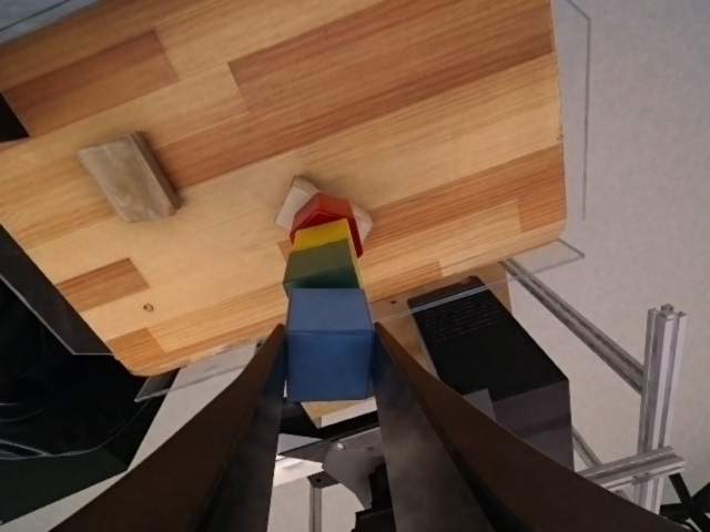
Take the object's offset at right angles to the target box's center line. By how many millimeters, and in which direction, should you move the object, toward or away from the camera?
5.2 mm toward the camera

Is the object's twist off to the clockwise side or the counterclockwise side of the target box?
clockwise

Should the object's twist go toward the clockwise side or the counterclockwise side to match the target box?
counterclockwise

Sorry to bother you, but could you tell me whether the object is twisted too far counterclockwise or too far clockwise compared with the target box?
Clockwise
